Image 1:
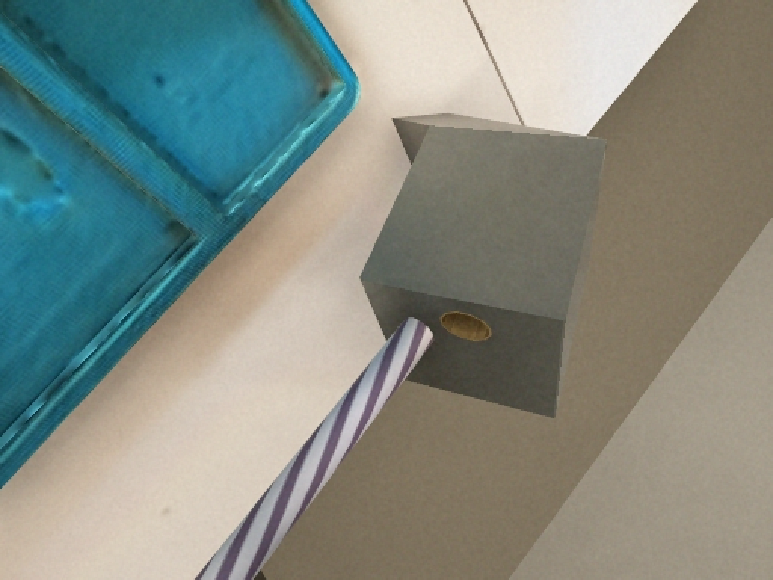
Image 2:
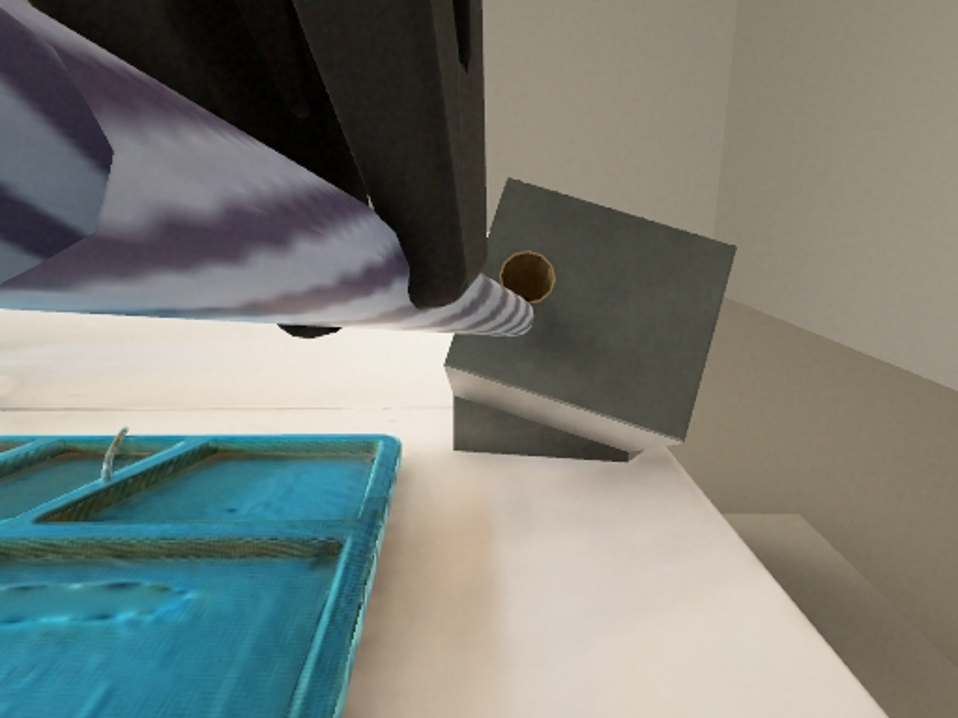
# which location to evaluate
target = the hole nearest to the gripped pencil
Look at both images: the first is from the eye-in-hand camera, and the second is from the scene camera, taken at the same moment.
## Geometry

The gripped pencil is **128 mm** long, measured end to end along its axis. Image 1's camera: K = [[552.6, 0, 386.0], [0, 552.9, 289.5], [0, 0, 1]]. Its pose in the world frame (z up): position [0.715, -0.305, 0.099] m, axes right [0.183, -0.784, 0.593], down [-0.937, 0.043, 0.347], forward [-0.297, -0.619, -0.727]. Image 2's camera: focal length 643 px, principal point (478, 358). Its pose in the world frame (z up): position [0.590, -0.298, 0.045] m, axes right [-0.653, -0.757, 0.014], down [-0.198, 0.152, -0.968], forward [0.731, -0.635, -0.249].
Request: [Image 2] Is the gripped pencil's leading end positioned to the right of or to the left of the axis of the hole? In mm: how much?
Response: Left, 0.8 mm
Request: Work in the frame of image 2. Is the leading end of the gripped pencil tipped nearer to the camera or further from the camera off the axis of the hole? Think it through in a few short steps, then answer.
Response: Leading end at (514, 316)
50 mm back along its center line: (458, 299)
If it were straight, that would be at (537, 206)
The difference has a component of 102.4 px nearer to the camera
At about 8.65 px/mm, that's 102.4 / 8.65 = 11.8 mm
Its rear end leans asin(11.8 / 50) = 14° that way, so its leading end points further from the camera
=> Further
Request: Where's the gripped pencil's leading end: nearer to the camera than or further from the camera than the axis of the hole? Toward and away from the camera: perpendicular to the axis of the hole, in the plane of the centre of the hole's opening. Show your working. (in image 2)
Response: Image 2: leading end at (514, 316), hole at (527, 277)
Image 1: leading end at (419, 329), hole at (465, 326)
Let g be the gap along the axis, d the offset away from image 2's camera, and s the offset to the right in image 2
s ≈ -0.8 mm
In image 2 it looks -7.6 mm out along the axis: 0.31 g + 0.95 d + 0.01 s = -7.6
In image 1 it looks 3.5 mm out along the axis: 0.89 g - 0.15 d + 0.44 s = 3.5
Solving: g = 2.8 mm, d = -8.9 mm
=> Nearer
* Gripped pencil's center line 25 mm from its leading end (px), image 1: (344, 425)
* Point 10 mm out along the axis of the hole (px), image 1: (450, 370)
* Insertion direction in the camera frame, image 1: [0.35, -0.81, 0.47]
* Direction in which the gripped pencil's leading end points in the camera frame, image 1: [0.58, -0.68, 0.45]
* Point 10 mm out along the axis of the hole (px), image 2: (531, 260)
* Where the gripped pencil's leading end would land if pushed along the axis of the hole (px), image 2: (513, 320)
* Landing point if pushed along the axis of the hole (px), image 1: (423, 317)
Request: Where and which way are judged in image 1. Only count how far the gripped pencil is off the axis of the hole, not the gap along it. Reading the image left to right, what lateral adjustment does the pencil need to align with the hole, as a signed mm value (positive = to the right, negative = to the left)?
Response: +8.5 mm
